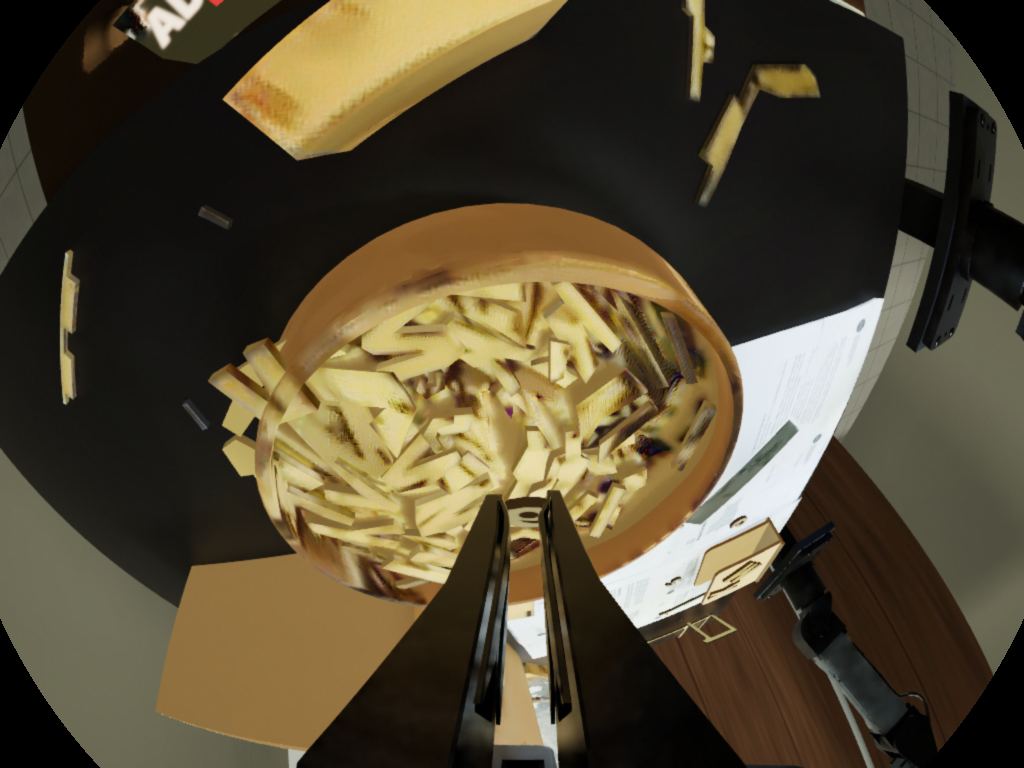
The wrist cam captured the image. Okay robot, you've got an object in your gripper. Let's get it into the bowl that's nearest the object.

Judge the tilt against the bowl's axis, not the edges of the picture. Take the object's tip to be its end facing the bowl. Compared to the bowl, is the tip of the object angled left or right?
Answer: Right.
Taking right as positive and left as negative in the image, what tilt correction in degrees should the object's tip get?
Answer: -14°
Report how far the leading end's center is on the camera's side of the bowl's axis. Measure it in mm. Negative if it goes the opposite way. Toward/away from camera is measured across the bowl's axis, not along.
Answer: 11.7
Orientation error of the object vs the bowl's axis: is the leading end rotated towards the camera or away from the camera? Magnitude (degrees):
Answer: 13 deg towards
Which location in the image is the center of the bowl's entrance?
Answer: x=520, y=515
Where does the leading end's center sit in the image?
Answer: x=527, y=508
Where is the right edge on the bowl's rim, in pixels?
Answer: x=727, y=449
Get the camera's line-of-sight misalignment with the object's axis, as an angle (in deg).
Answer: 69
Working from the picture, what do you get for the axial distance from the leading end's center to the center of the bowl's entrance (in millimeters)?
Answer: 5.7
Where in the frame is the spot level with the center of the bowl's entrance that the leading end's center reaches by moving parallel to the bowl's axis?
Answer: x=522, y=491
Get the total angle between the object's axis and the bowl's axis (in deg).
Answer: 19
